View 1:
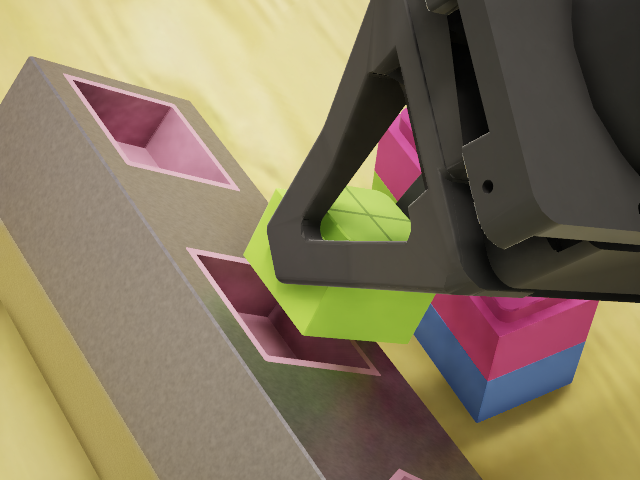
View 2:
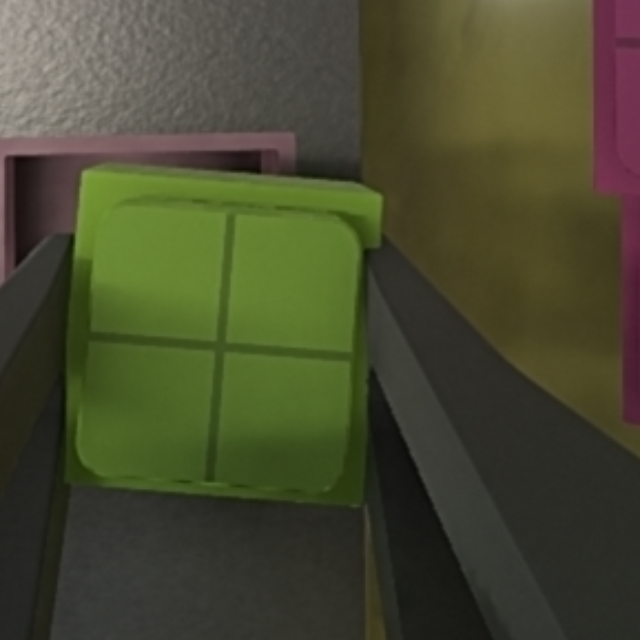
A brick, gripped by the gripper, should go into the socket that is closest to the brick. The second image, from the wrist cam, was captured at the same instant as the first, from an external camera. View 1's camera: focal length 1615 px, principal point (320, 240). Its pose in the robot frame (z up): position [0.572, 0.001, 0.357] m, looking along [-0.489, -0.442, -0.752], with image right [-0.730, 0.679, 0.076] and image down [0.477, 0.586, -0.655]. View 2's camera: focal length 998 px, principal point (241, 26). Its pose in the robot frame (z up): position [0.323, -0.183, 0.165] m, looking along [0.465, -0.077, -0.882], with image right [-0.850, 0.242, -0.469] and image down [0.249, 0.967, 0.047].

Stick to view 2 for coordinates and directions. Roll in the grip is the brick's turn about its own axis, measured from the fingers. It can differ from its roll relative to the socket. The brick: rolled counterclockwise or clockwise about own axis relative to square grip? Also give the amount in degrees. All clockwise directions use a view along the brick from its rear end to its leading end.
Clockwise, 5°

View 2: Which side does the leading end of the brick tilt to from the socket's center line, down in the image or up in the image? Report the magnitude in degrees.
Down, 4°

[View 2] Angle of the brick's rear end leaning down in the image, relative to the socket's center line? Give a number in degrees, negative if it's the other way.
-4

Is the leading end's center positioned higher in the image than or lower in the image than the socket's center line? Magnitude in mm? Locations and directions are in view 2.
Lower, 0.5 mm

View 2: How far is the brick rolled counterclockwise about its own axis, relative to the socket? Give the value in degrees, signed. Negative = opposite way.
-5

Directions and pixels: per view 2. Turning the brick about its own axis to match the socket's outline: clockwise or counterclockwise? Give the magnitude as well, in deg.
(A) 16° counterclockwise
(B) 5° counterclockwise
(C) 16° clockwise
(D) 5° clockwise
B

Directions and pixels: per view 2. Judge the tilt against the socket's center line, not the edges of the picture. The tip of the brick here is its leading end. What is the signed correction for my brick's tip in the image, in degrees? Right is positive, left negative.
-7°

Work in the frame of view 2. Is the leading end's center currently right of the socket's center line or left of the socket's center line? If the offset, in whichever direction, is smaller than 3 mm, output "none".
Right

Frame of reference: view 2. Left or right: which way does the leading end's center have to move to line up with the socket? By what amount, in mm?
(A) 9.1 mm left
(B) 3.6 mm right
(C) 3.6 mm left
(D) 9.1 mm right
A
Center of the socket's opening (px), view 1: (284, 312)
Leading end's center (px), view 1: (325, 299)
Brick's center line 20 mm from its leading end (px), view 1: (361, 230)
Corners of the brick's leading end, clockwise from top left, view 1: (242, 253), (345, 266), (408, 344), (302, 335)
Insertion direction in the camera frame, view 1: [-0.54, 0.76, 0.36]
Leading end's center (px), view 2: (221, 302)
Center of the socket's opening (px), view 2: (145, 289)
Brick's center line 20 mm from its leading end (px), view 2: (220, 337)
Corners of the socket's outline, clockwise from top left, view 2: (3, 154), (279, 148), (281, 420), (4, 437)
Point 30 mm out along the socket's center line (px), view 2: (158, 360)
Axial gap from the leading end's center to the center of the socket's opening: 6.0 mm
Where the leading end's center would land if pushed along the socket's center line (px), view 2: (215, 291)
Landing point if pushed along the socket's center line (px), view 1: (311, 317)

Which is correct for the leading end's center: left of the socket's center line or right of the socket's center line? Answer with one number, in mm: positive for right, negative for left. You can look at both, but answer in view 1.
6.1

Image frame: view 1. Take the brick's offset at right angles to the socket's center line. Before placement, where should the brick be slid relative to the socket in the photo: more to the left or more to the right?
It should be slid more to the left.
